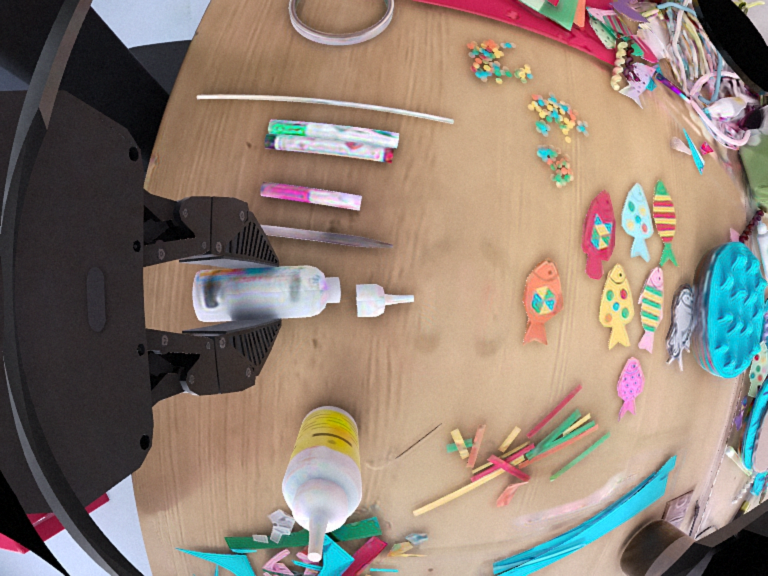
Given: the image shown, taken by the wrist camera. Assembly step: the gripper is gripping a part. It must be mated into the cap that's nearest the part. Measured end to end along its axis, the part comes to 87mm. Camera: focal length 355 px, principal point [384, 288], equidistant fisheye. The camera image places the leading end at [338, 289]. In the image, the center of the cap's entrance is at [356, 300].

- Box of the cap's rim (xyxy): [356, 287, 357, 314]
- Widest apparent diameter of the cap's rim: 27 px
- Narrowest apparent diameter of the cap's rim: 1 px
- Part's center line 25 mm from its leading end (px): [297, 291]
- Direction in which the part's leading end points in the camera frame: [0.96, -0.04, 0.27]
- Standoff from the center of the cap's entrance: 11.0 mm
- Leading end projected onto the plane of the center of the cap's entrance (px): [356, 289]
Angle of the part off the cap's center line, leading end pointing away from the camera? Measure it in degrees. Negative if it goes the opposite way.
10
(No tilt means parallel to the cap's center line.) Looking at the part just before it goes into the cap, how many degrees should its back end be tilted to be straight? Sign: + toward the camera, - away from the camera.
-10°
